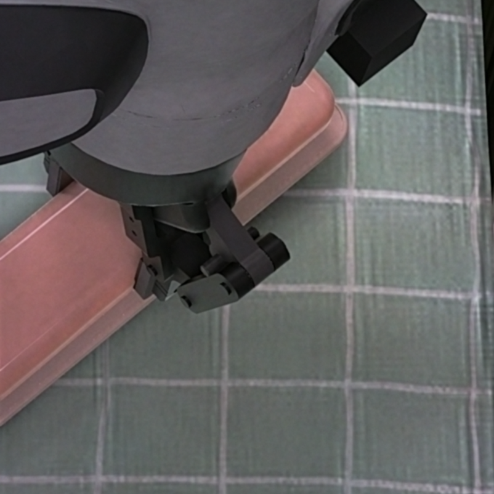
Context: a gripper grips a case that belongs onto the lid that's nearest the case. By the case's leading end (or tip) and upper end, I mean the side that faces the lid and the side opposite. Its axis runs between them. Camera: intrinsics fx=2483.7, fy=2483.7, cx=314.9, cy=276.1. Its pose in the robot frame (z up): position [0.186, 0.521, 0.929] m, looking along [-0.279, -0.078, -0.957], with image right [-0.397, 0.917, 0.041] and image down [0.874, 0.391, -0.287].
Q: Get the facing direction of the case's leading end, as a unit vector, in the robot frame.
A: [-0.06, -0.02, -1.00]
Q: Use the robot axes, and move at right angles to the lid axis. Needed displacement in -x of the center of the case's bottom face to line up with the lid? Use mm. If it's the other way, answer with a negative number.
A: +1.4
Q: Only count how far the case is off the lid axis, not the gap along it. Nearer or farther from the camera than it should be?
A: farther
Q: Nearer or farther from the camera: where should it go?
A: nearer
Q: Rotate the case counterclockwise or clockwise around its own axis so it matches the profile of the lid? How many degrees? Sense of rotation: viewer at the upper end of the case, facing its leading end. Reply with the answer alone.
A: 0.2 deg counterclockwise
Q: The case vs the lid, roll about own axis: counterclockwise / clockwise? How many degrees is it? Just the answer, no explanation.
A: 0.2 deg clockwise
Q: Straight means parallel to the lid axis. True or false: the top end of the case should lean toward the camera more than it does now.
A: False
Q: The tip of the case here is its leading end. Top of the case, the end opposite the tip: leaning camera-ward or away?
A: Camera-ward
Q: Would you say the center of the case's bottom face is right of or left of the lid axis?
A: Left
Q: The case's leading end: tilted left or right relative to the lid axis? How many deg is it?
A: 0.6 deg right
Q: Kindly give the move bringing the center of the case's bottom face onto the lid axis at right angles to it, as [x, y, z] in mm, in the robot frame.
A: [-1.4, 5.3, 0.0]
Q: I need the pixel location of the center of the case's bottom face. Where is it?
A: x=117, y=229
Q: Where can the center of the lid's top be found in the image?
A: x=132, y=241
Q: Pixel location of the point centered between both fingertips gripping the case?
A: x=116, y=226
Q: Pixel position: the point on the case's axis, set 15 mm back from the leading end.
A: x=115, y=219
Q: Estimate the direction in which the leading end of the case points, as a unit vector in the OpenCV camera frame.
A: [-0.04, 0.22, 0.97]
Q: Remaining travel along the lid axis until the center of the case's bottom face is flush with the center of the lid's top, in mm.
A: 13.1 mm
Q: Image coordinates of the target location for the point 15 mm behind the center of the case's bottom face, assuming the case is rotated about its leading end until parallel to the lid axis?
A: x=116, y=217
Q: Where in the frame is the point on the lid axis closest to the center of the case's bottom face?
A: x=131, y=231
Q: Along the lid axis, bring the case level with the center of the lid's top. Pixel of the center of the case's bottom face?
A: x=118, y=239
